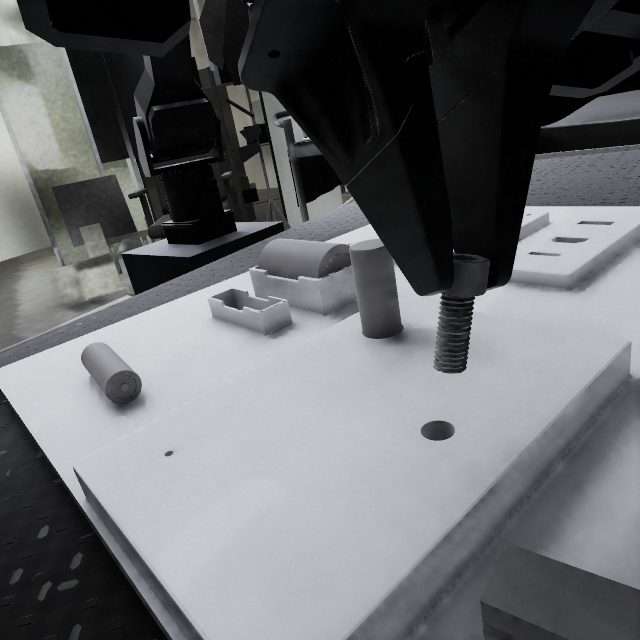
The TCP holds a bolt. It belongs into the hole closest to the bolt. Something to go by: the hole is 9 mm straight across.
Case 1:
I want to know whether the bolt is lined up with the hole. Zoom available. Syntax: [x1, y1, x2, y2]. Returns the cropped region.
[330, 240, 600, 510]
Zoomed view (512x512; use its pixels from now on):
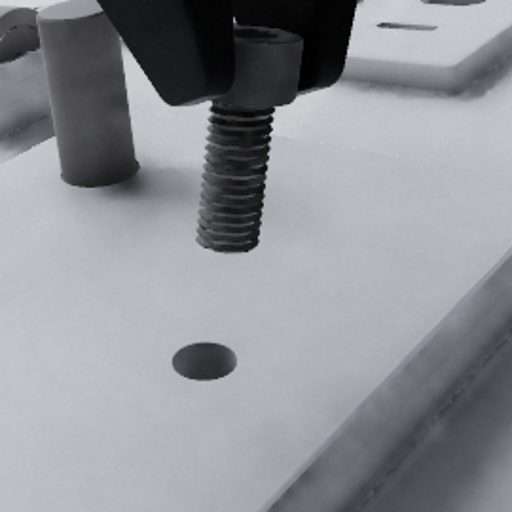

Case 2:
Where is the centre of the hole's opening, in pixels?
(204, 360)

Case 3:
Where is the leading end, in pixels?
(226, 242)

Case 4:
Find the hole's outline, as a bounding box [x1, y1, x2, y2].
[173, 342, 236, 379]

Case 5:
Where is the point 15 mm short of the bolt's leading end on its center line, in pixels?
(238, 135)

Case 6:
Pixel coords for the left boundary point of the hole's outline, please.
(172, 361)

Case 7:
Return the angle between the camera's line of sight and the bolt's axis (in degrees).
68.5

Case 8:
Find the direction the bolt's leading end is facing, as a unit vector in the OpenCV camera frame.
[-0.03, 0.96, 0.29]

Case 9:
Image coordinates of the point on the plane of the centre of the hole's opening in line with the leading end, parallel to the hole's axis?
(238, 362)

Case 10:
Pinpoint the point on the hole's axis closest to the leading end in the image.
(191, 242)

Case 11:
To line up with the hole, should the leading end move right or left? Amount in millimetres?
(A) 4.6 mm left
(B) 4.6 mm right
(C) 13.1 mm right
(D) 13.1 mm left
A

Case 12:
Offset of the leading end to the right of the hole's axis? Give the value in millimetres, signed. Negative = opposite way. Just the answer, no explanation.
4.6

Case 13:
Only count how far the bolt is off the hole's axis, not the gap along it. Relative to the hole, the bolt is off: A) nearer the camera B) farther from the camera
A

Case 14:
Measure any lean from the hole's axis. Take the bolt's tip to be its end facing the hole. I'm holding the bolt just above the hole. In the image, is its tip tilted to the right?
No

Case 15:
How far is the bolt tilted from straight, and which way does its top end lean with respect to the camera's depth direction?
6.8 degrees, top end away from the camera

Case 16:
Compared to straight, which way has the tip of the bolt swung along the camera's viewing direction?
Toward the camera
